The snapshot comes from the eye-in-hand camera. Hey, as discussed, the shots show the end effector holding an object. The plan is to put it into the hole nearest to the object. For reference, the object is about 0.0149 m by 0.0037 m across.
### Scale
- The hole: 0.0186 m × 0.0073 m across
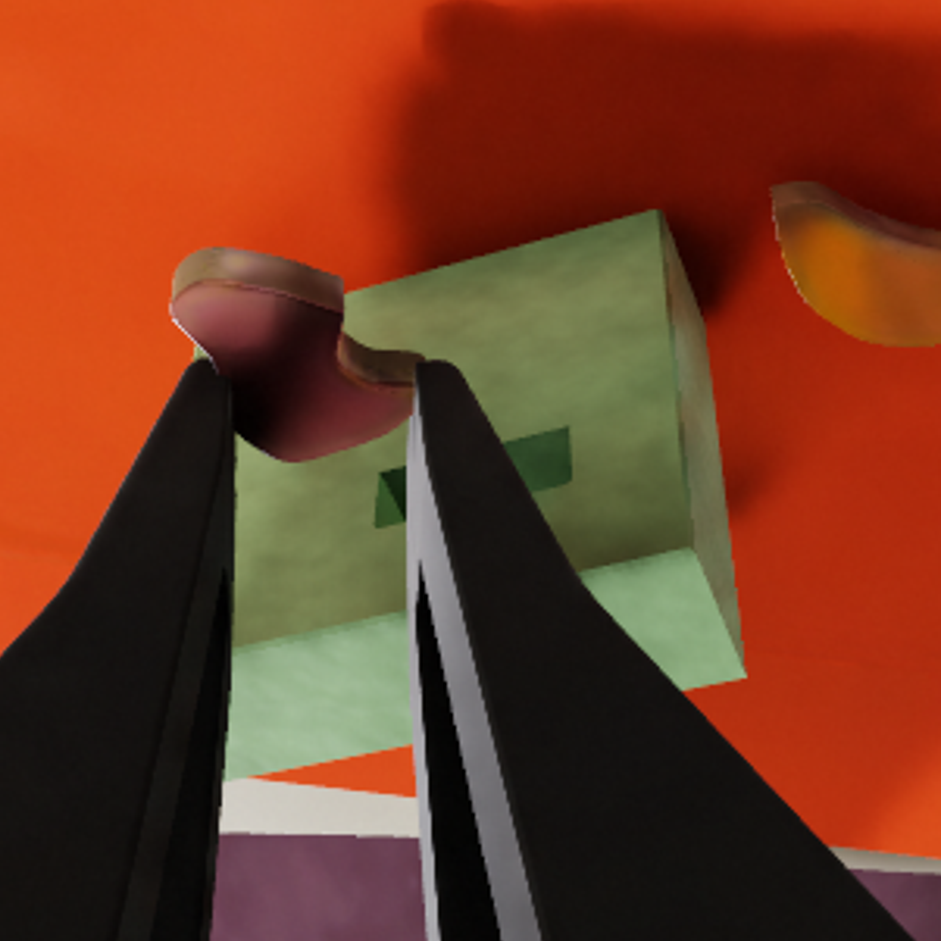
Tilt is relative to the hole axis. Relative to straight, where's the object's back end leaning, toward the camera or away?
It's leaning toward the camera.

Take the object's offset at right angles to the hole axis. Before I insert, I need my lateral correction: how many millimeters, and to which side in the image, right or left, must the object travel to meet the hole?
7 mm, right

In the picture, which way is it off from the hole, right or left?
left

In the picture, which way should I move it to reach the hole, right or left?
right

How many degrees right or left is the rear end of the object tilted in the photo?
10° left.

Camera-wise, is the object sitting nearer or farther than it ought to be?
nearer

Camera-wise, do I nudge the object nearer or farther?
farther

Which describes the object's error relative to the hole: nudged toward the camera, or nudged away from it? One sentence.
It's nudged toward the camera.
